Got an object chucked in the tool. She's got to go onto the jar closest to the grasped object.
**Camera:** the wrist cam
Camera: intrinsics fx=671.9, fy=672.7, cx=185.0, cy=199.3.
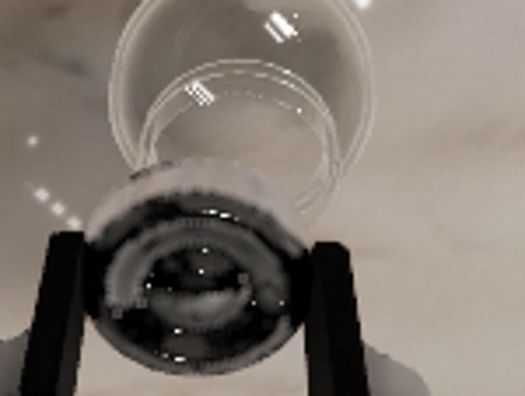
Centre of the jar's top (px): (237, 179)
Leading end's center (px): (196, 256)
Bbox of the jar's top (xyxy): [137, 85, 339, 259]
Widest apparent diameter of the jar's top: 202 px
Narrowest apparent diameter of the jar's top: 172 px
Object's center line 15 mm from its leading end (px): (196, 297)
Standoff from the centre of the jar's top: 0.0109 m
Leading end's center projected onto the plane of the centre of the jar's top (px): (199, 229)
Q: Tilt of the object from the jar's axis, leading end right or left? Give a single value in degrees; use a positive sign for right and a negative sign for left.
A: -4
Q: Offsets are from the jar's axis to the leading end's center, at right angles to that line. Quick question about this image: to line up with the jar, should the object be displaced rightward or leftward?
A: It should be displaced rightward.
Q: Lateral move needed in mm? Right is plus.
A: 8.0 mm
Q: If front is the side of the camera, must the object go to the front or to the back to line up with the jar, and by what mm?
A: To the front, 15.3 mm.
